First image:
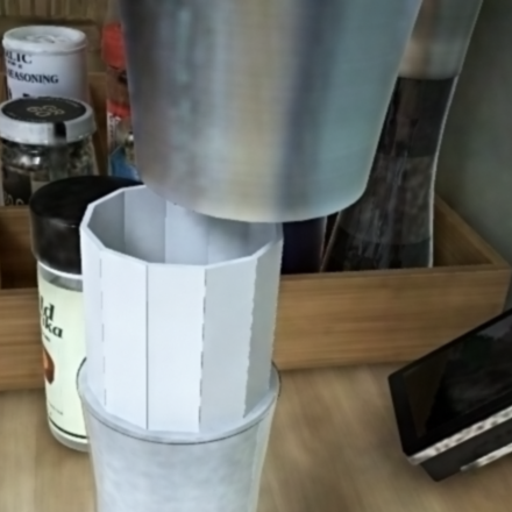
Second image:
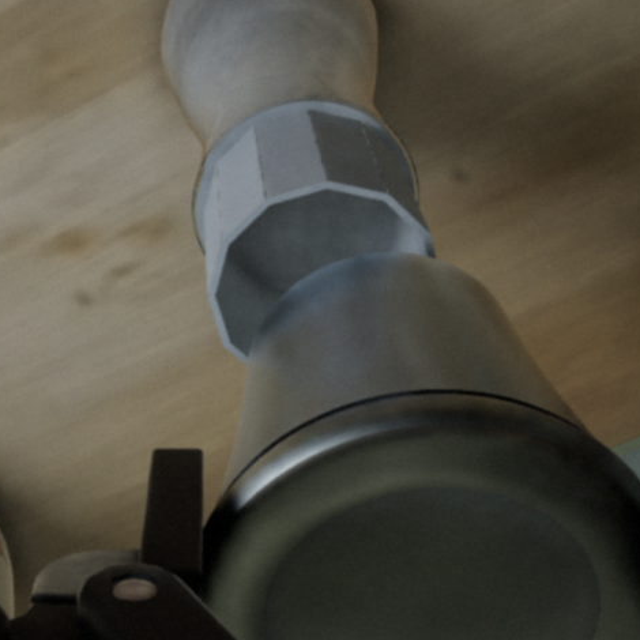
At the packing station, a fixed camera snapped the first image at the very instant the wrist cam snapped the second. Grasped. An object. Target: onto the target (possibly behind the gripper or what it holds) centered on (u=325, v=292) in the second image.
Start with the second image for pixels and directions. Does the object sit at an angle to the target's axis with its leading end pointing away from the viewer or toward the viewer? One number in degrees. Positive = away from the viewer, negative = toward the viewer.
-1
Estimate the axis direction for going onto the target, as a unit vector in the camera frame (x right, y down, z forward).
[0.00, -0.52, 0.85]
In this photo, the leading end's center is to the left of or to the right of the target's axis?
right
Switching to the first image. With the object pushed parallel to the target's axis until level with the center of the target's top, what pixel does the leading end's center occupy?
(248, 212)
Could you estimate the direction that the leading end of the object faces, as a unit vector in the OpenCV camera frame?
[-0.07, 0.81, 0.58]
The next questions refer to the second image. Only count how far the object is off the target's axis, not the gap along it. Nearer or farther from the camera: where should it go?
nearer
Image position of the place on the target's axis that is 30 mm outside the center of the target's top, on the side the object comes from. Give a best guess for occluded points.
(344, 376)
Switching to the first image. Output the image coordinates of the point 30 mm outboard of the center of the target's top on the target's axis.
(187, 74)
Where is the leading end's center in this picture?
(251, 169)
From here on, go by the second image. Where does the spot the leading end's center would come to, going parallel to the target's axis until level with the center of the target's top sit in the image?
(373, 345)
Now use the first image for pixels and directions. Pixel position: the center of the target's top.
(183, 220)
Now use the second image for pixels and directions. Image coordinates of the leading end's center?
(380, 371)
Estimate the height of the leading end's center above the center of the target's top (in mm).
9.7
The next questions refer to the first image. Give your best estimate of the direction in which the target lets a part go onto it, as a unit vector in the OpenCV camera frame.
[-0.05, 0.84, 0.54]
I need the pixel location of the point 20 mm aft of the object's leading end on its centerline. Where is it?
(259, 72)
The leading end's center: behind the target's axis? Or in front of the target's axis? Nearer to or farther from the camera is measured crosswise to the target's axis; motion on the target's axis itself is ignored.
behind
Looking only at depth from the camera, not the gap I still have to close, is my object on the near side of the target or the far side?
It's on the far side.
